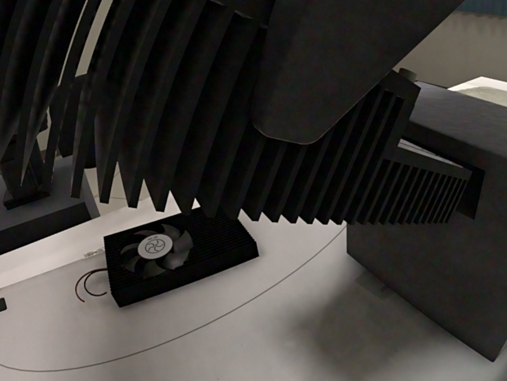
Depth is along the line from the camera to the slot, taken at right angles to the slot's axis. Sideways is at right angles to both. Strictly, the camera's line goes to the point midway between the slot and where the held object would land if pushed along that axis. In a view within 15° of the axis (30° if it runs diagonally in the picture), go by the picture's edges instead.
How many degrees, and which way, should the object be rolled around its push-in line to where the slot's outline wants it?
2° counterclockwise.
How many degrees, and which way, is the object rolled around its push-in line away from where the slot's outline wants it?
2° clockwise.
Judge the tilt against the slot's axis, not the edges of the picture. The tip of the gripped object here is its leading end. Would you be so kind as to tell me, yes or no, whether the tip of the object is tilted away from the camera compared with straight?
Yes
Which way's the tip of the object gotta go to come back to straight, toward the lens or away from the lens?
Toward
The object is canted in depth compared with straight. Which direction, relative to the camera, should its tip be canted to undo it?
Toward the camera
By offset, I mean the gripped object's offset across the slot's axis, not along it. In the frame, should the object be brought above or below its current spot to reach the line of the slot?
Below
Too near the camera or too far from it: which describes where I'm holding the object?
Too far from it.
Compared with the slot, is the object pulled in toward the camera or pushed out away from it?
Pushed out
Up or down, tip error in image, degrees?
Down 19°
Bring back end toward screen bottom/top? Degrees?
Toward screen bottom, 19°
